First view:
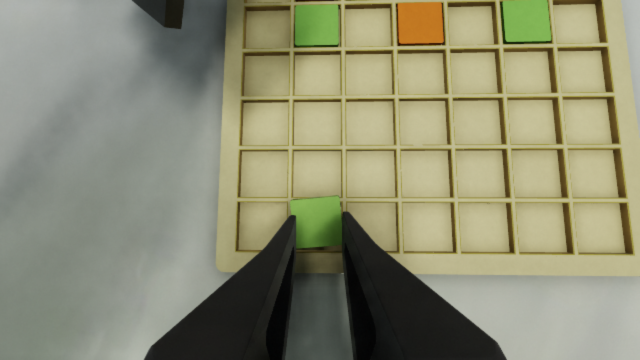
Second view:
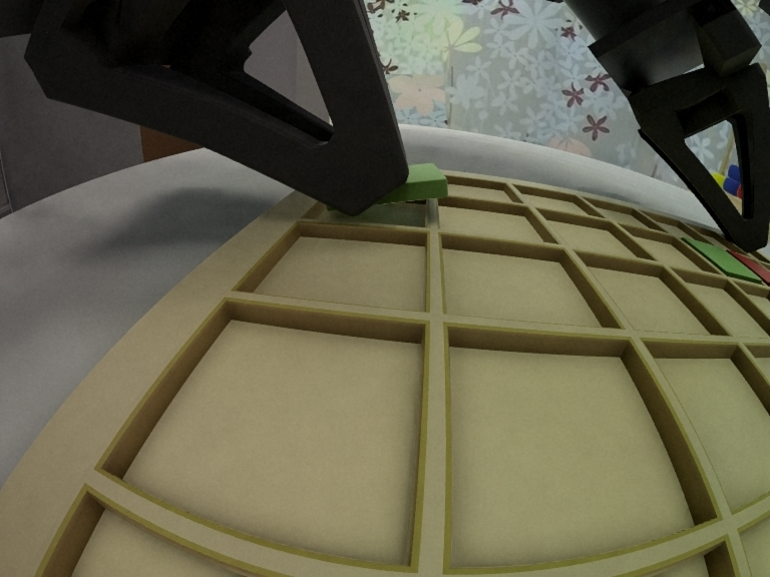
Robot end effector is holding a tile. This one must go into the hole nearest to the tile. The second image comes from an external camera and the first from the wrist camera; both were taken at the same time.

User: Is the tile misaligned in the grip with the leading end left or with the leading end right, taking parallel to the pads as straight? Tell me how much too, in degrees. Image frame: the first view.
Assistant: Can't tell exactly from this view: probably between 21° left and 10° right. A closer look or another angle would help.
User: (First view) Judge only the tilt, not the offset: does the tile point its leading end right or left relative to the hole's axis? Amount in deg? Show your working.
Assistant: Leading end at (317, 220)
10 mm back along its center line: (315, 226)
If it were straight, that would be at (316, 222)
The difference has a component of 0.6 px left
At about 2.11 px/mm, that's 0.6 / 2.11 = 0.3 mm
Its tail end leans asin(0.3 / 10) = 2° that way, so its leading end points right
So: Right, 2°
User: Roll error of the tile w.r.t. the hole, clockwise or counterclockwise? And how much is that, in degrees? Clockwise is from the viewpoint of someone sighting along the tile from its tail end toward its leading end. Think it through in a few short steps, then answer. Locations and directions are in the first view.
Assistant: Across its leading end, its midline runs from (293, 222) to (341, 218)
Matched to the hole, that would run from (293, 220) to (341, 221)
So it's rolled about 5° counterclockwise
So: Counterclockwise, 5°
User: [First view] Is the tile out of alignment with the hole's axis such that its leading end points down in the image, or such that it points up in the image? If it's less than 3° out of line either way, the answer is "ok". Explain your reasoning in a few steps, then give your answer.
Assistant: Leading end at (317, 220)
10 mm back along its center line: (315, 226)
If it were straight, that would be at (316, 222)
The difference has a component of 3.9 px down in the image
At about 2.15 px/mm, that's 3.9 / 2.15 = 1.8 mm
Its tail end leans asin(1.8 / 10) = 10° that way, so its leading end points up in the image
So: Up
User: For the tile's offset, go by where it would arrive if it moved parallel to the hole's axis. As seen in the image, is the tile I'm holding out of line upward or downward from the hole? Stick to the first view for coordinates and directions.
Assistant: upward
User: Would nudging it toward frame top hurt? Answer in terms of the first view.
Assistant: Yes
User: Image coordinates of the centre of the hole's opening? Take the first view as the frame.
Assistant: (316, 226)
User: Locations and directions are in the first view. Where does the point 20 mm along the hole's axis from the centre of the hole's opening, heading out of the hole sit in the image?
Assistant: (314, 231)
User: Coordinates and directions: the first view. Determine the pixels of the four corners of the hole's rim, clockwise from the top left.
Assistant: (292, 202), (341, 202), (342, 252), (291, 251)
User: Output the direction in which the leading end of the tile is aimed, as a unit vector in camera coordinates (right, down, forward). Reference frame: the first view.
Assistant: [0.05, -0.09, 0.99]
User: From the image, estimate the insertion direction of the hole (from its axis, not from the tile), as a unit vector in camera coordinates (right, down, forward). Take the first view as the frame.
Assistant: [0.03, 0.10, 1.00]
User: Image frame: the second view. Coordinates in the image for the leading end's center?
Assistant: (387, 191)
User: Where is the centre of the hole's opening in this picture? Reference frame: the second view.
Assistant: (373, 203)
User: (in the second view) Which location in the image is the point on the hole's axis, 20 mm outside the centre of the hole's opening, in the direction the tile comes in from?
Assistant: (376, 119)
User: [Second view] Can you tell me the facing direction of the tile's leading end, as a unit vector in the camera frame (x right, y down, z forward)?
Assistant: [0.13, 0.87, 0.47]
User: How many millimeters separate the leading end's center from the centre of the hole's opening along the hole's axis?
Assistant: 3.3 mm
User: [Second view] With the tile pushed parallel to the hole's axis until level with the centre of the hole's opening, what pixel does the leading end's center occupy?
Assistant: (387, 204)
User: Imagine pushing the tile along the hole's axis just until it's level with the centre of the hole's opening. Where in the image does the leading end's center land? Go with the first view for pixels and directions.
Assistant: (317, 220)
